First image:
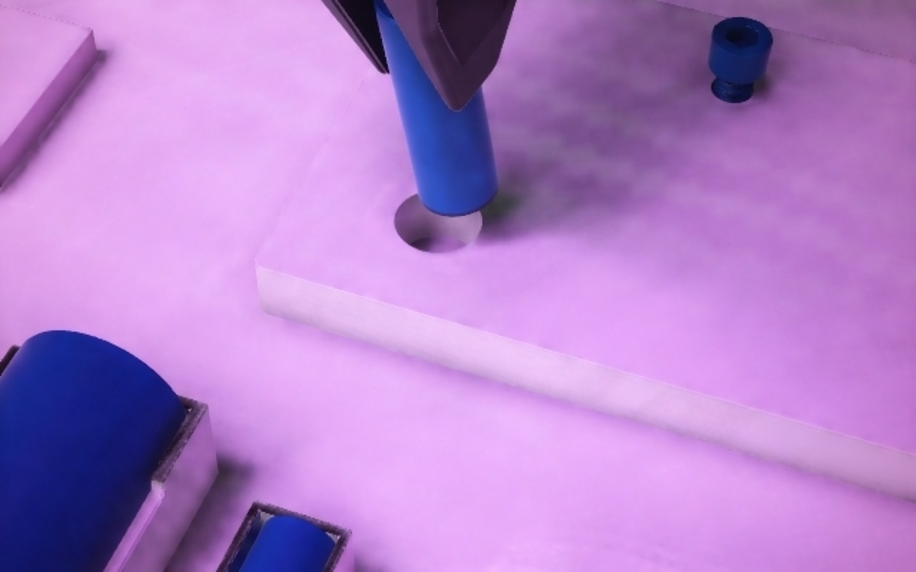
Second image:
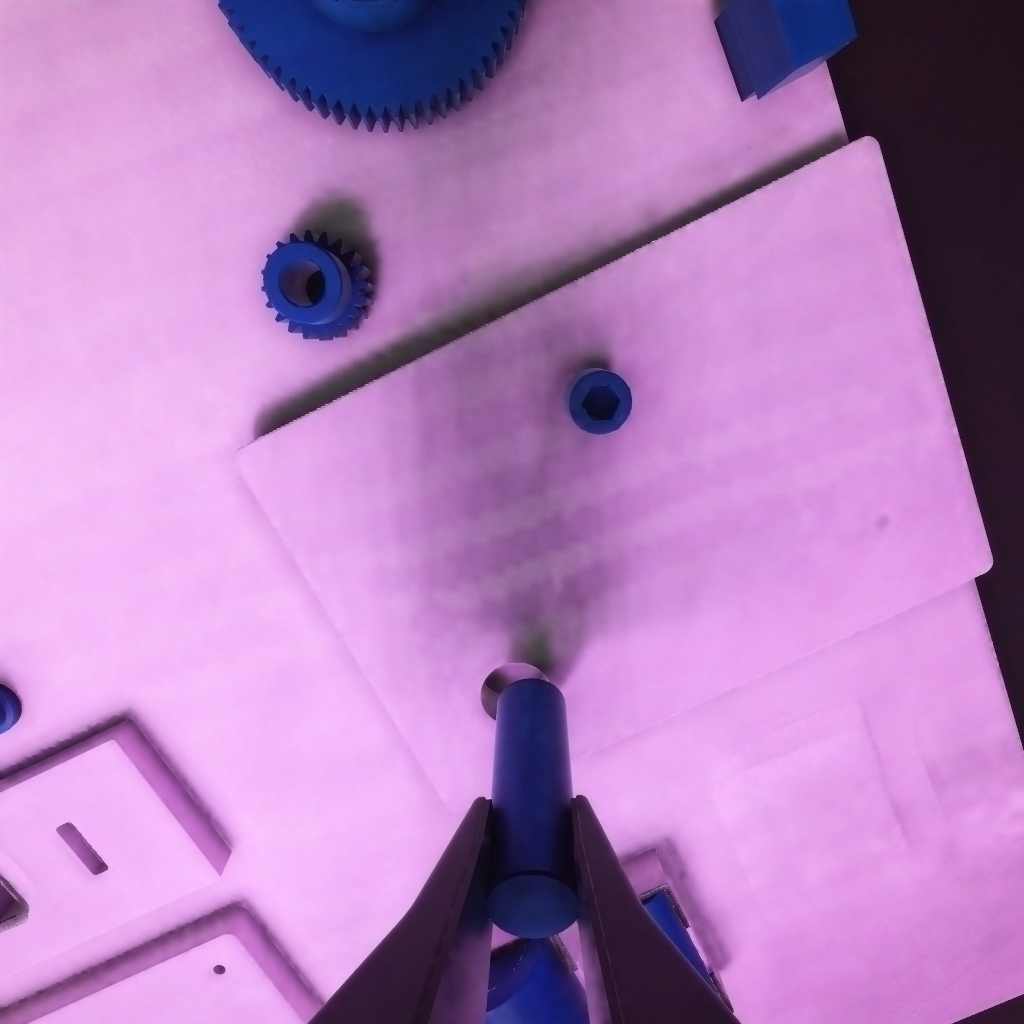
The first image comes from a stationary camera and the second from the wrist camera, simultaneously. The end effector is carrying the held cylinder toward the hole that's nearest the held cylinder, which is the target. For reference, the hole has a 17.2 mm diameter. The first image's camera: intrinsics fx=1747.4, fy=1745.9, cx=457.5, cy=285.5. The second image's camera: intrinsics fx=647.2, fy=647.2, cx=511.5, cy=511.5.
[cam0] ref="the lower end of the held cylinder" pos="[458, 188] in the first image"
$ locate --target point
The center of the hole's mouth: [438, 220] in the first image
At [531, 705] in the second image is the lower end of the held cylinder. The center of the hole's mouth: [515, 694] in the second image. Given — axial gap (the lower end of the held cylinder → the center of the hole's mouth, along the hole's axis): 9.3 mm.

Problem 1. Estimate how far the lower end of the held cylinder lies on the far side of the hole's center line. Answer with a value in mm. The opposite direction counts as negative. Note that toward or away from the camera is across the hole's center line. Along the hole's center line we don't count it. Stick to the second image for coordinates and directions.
-2.3
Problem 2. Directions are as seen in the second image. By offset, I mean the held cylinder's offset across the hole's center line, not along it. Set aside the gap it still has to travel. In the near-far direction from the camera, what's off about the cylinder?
It's too near the camera.
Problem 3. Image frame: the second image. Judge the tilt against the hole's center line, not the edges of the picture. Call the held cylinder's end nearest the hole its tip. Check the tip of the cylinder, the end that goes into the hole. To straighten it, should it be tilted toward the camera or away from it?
Away from it
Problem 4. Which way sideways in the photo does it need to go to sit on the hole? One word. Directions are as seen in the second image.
left
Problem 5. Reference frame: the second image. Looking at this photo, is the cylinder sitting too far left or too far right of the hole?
It's sitting too far right.
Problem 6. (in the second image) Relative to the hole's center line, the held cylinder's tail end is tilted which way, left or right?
Left
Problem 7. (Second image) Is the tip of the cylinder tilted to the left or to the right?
The tip is tilted to the right.
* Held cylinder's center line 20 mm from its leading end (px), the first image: [443, 114]
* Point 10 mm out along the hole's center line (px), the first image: [438, 184]
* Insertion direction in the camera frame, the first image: [-0.01, 0.66, 0.75]
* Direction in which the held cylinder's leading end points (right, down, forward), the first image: [0.14, 0.64, 0.75]
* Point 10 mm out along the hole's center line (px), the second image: [519, 717]
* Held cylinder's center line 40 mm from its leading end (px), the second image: [532, 856]
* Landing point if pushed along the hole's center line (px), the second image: [527, 684]
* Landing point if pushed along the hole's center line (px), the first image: [458, 221]
